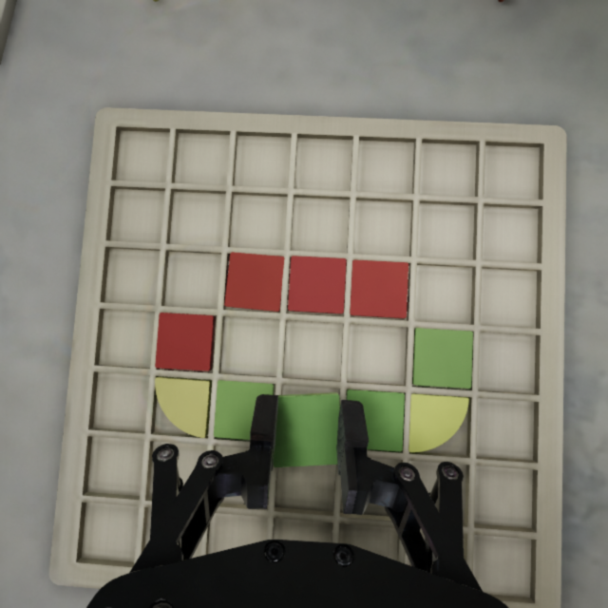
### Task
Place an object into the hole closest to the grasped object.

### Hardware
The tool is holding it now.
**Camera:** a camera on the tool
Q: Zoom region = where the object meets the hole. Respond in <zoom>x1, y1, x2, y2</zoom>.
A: <zoom>240, 350, 370, 480</zoom>
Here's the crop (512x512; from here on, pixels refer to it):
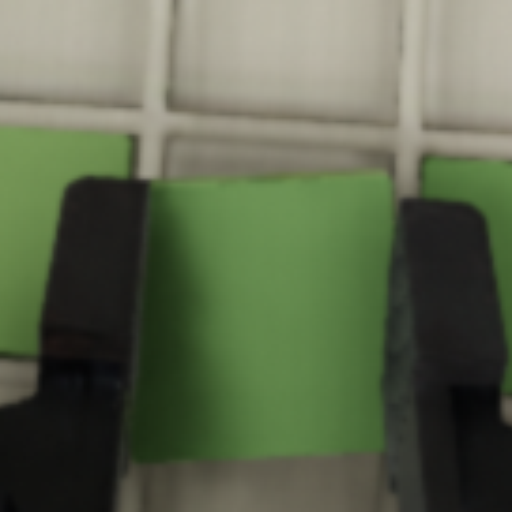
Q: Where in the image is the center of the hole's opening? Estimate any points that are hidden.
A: (273, 261)
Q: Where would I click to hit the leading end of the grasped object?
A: (261, 308)
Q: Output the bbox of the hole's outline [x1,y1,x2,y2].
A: [148, 136, 397, 389]
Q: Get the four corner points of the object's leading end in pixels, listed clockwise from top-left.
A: (123, 180), (388, 168), (400, 437), (132, 451)
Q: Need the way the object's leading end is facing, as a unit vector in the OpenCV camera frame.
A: [-0.03, 0.07, 1.00]
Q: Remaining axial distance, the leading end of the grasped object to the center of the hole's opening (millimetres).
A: Unclear from nearly end-on: probably 23 to 41 mm. A side view would help.
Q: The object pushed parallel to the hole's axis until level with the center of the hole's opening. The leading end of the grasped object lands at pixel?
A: (268, 248)
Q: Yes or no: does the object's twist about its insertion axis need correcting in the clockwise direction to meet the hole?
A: Yes
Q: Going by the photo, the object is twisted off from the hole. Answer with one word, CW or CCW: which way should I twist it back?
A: CW
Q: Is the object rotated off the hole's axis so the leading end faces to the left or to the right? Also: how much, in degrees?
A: left, 3.7 degrees
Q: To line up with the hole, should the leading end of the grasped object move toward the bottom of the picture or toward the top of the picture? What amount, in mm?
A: down, 1.5 mm
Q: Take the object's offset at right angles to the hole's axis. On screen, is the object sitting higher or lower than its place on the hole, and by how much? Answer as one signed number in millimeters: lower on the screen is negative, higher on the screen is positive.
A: +1.5 mm
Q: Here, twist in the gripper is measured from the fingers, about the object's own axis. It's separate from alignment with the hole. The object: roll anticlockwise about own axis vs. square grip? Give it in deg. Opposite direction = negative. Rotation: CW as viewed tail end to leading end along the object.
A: 6.4
